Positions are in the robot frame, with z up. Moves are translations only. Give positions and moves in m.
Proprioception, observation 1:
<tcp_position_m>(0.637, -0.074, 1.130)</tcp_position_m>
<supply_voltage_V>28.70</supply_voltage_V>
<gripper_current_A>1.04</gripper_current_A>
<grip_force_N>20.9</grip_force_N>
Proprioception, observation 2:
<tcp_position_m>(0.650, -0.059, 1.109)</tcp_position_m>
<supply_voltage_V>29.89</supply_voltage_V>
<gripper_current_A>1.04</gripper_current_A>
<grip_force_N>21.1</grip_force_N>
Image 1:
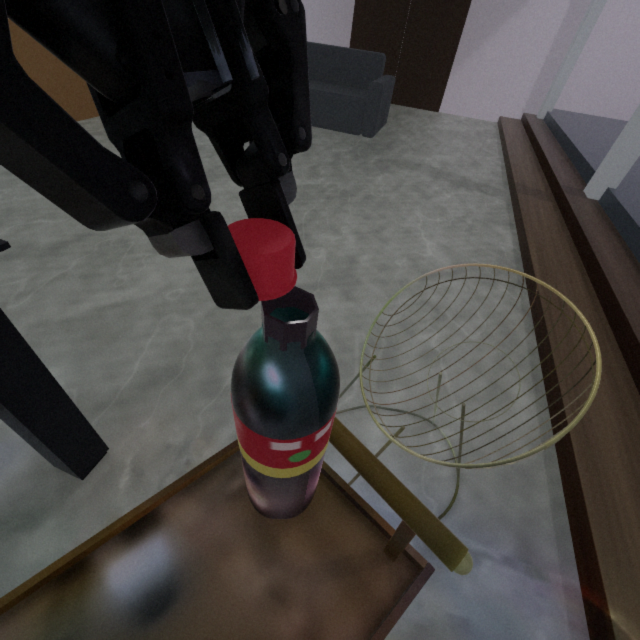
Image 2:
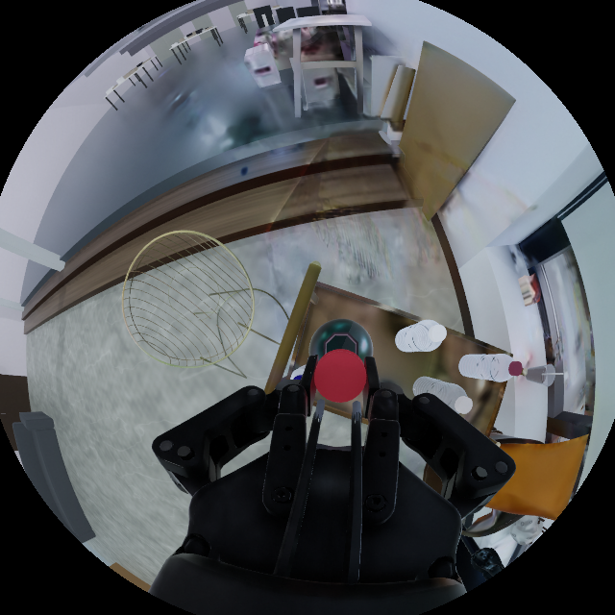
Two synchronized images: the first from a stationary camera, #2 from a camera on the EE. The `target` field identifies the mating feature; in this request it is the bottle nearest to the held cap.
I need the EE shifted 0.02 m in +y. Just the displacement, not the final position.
(0.000, 0.020, 0.000)
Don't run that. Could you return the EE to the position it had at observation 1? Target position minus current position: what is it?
(-0.013, -0.015, 0.021)
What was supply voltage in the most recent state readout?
29.89 V
